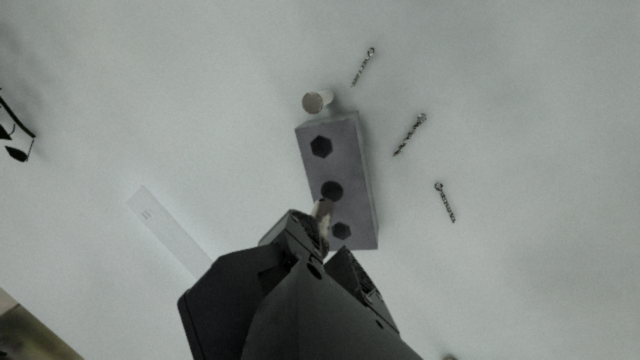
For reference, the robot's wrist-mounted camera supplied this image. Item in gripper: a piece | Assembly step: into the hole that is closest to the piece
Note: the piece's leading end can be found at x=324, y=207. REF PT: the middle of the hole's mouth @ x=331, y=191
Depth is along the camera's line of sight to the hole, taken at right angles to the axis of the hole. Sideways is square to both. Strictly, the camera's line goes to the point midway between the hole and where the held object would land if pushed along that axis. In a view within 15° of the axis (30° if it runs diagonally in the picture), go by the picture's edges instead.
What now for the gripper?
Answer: Swing the piece's rear end 4° away from the viewer, pivoting on its leading end. Move the piece 1.5 mm toward the viewer. Then guide it straight in.
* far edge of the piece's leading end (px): x=320, y=215
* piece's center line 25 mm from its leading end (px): x=319, y=220
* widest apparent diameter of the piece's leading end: 21 px
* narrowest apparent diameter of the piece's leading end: 19 px
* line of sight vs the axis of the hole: 28°
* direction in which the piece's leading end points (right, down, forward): [0.18, -0.34, 0.92]
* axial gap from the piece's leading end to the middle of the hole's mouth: 31.3 mm
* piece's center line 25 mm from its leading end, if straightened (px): x=318, y=221
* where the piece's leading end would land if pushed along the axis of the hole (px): x=331, y=192
